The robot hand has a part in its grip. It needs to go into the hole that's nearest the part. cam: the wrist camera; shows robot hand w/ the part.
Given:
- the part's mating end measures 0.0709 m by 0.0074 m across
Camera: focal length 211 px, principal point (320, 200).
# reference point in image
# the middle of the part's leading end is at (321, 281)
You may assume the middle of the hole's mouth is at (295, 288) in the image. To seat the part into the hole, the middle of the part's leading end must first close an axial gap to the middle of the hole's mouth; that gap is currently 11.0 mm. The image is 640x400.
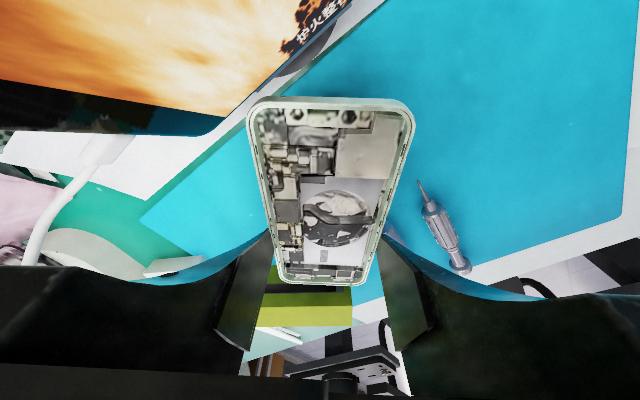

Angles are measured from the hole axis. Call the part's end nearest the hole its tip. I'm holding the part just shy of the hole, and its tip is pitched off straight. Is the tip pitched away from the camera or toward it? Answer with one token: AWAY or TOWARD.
AWAY

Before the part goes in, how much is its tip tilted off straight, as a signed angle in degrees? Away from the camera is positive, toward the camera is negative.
+7°

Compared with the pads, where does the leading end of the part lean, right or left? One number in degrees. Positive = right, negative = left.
-1

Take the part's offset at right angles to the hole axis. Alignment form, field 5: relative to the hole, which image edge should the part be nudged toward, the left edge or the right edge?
Left edge

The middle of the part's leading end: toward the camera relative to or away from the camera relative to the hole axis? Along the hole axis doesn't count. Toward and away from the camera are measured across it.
Toward

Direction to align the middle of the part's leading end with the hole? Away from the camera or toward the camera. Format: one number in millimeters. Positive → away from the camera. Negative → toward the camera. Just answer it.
+6.1

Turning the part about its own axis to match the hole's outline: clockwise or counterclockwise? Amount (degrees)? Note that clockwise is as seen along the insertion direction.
Counterclockwise, 1 degree

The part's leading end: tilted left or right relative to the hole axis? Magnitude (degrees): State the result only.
Left, 4 degrees

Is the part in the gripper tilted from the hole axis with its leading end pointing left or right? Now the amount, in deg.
Left, 4 degrees
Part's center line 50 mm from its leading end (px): (323, 246)
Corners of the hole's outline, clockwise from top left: (257, 284), (335, 282), (336, 291), (255, 293)
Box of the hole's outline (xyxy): [255, 282, 336, 293]
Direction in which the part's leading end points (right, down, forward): [-0.02, 0.75, 0.67]
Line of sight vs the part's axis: 27 degrees
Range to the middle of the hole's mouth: 20.7 cm
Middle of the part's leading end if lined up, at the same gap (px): (294, 280)
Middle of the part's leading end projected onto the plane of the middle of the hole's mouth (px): (322, 288)
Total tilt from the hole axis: 8 degrees
